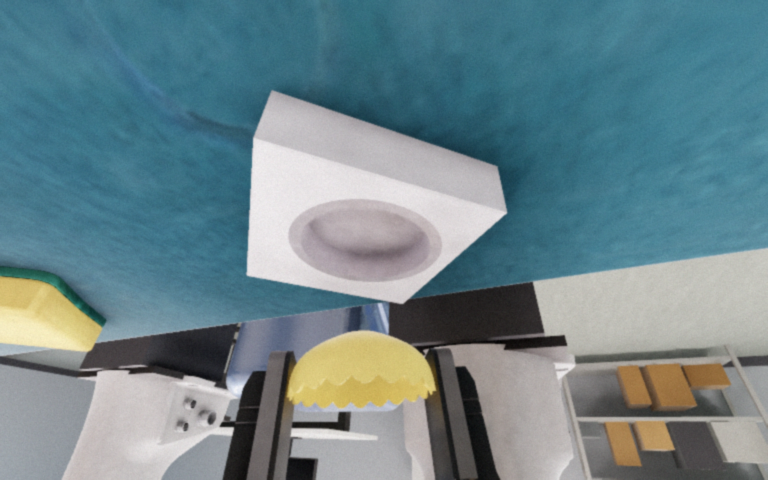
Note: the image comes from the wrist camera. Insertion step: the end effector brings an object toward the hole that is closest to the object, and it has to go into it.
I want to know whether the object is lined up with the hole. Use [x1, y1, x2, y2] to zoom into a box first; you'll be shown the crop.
[260, 100, 570, 410]
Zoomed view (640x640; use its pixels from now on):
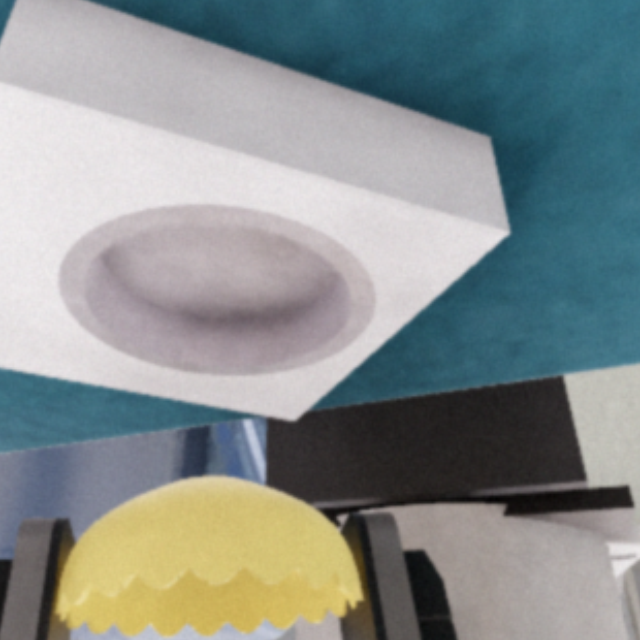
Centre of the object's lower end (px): (208, 491)
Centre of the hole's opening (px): (218, 306)
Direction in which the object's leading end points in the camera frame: [-0.06, -0.83, 0.56]
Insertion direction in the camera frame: [0.04, -0.84, 0.55]
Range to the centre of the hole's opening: 12.5 cm
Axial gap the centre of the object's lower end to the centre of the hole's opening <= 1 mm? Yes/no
No
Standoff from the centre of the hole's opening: 30.5 mm
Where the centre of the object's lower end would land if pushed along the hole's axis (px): (219, 338)
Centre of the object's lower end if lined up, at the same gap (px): (205, 468)
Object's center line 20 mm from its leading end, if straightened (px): (198, 616)
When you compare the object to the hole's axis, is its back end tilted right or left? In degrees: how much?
Right, 6°
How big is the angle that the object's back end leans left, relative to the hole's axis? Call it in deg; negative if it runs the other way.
-6
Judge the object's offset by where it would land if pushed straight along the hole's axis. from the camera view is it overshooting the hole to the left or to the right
to the right
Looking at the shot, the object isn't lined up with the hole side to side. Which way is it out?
Right
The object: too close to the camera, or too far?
Too far
